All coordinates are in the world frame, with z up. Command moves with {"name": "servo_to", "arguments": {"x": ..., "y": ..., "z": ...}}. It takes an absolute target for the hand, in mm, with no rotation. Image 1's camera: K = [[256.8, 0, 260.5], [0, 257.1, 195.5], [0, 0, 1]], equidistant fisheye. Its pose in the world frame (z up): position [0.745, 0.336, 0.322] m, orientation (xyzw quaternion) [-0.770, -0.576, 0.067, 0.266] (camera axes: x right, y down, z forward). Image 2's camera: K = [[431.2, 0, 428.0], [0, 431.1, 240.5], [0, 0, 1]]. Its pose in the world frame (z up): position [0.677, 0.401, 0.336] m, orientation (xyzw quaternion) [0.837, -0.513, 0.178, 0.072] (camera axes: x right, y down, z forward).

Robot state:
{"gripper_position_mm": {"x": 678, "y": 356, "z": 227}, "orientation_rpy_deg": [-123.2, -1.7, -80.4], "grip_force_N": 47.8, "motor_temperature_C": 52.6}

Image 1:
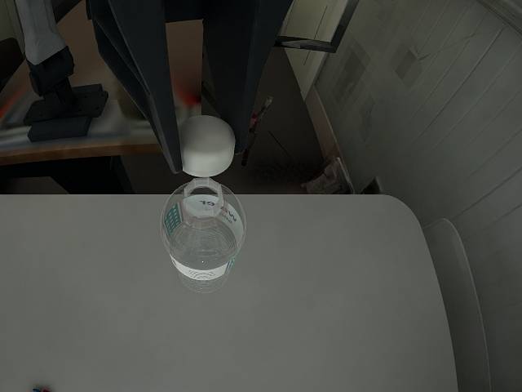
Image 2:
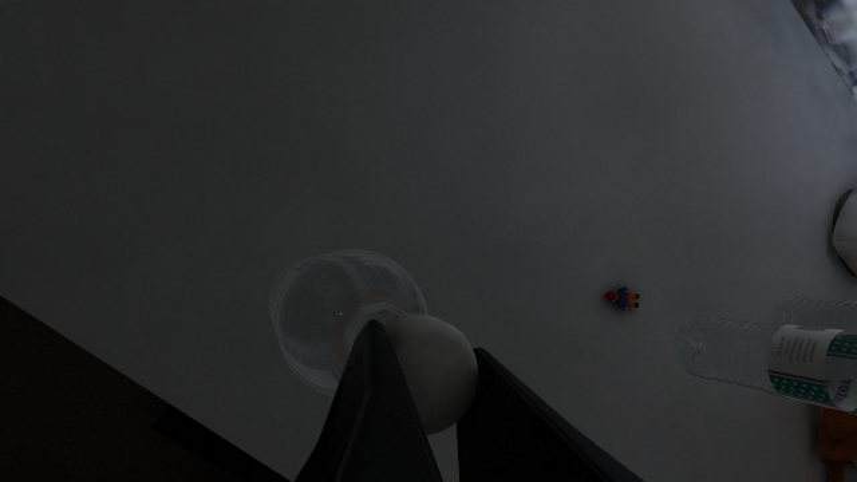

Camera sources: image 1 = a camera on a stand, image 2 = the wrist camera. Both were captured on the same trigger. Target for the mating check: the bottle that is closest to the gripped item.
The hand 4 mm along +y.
{"name": "servo_to", "arguments": {"x": 678, "y": 360, "z": 227}}
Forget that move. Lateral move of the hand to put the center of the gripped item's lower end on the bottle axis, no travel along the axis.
{"name": "servo_to", "arguments": {"x": 681, "y": 356, "z": 227}}
